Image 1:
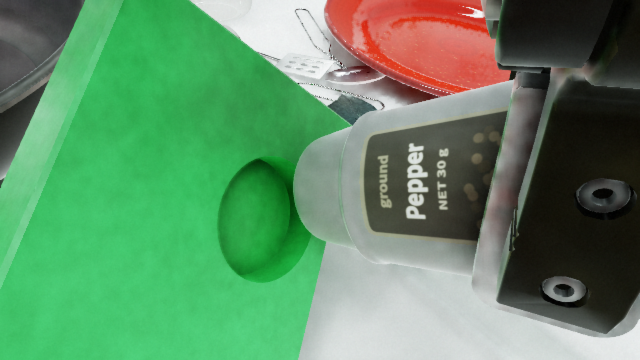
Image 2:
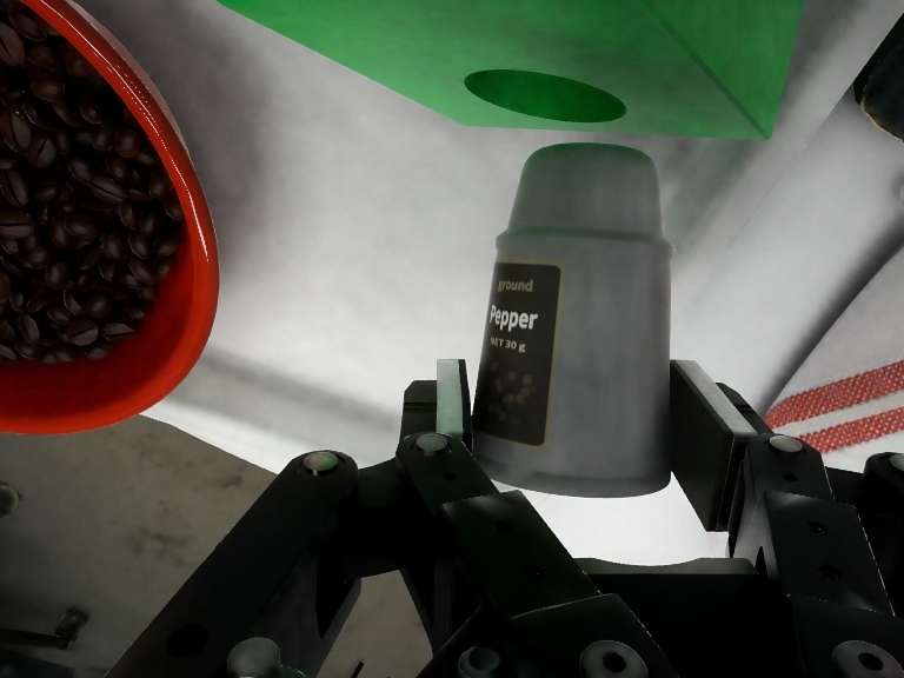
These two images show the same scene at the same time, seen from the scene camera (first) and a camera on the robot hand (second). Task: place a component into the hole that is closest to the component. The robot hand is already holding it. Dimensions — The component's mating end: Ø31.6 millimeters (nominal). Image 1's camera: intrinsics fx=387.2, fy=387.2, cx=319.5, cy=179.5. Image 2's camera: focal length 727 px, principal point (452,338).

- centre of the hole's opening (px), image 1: (271,219)
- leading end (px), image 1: (317,189)
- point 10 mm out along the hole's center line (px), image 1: (296,222)
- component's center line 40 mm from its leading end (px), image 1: (460,184)
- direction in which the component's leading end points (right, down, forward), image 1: [-0.82, 0.04, 0.57]
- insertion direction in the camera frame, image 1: [-0.75, -0.03, 0.66]
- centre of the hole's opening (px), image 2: (544,98)
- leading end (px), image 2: (591,150)
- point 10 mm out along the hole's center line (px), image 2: (534,143)
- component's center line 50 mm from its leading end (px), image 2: (572,377)
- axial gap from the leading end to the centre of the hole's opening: 9 mm
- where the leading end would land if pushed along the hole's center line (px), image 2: (600,107)
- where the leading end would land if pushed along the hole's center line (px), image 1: (294,187)
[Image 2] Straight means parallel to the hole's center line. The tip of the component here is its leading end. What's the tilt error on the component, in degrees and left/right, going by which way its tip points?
8° left
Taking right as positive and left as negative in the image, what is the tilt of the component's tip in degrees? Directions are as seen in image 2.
-8°
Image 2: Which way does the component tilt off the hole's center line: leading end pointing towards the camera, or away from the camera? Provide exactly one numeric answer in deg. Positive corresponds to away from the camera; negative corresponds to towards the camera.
-1
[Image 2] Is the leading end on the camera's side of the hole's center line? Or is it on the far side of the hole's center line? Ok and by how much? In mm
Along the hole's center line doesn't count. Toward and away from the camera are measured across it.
camera's side, 1 mm
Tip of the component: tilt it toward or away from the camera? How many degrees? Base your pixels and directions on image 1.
Away, 6°
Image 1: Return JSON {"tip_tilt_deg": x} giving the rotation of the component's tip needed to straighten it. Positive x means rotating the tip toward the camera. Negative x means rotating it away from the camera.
{"tip_tilt_deg": -6}
